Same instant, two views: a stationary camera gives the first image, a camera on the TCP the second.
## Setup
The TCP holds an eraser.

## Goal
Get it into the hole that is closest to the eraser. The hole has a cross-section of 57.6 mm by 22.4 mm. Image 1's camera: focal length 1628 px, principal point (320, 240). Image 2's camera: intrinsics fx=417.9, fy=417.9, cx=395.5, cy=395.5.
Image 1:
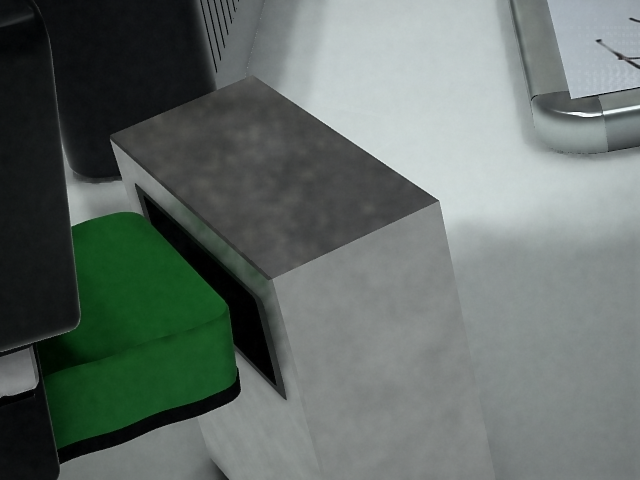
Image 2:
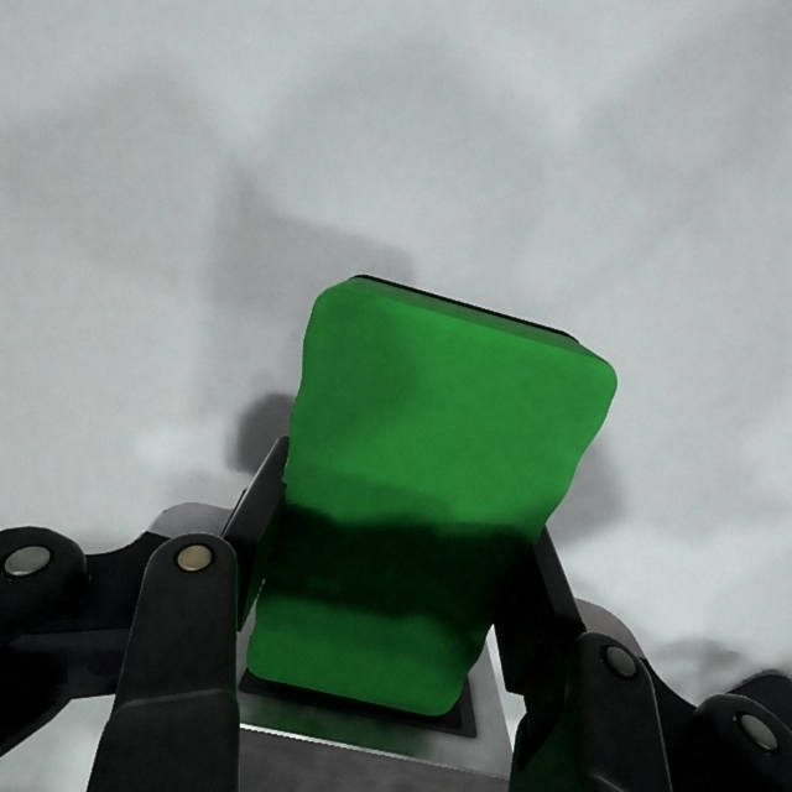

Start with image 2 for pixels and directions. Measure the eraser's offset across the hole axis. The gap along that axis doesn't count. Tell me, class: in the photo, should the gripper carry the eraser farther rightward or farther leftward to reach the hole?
It should carry it farther rightward.

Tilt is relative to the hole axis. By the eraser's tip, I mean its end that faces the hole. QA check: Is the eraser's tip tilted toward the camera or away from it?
The tip is tilted 6° away from the camera.

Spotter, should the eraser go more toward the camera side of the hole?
No

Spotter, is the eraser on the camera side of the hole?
Yes

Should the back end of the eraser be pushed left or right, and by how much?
Left, 2°

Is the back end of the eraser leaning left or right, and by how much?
Right, 2°
